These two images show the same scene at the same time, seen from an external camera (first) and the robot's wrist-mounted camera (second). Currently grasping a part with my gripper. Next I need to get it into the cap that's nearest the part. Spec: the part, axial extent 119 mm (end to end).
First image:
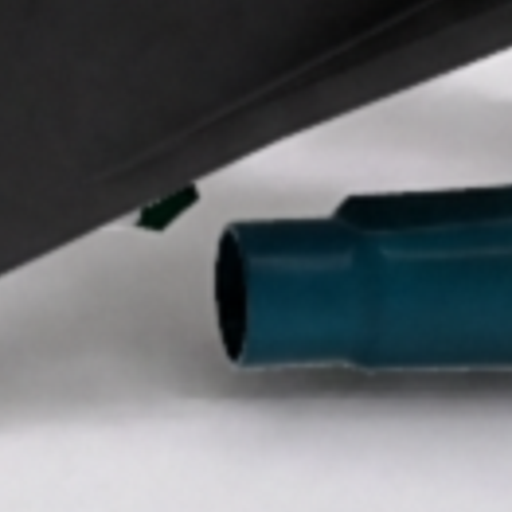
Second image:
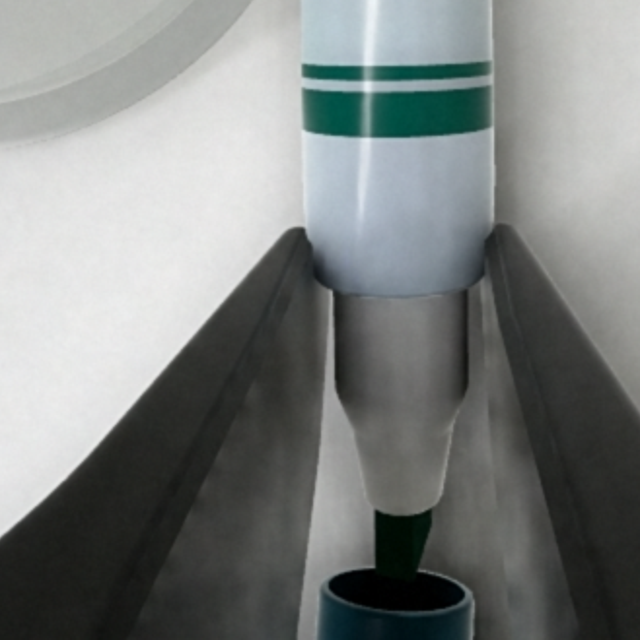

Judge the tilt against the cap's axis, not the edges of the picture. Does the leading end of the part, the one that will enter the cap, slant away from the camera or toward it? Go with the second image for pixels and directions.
away
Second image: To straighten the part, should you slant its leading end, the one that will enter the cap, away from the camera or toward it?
toward
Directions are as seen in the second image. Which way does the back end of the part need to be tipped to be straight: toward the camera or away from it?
The back end needs to be tipped away from the camera.
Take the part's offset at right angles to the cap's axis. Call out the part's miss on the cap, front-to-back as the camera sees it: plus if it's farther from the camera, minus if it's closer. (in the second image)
-9.2 mm
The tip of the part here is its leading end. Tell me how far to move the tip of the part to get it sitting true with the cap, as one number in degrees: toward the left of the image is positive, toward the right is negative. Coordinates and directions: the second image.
4°
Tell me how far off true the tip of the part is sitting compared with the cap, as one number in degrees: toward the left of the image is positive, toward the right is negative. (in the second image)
-4°
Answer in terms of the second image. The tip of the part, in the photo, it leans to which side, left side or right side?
right
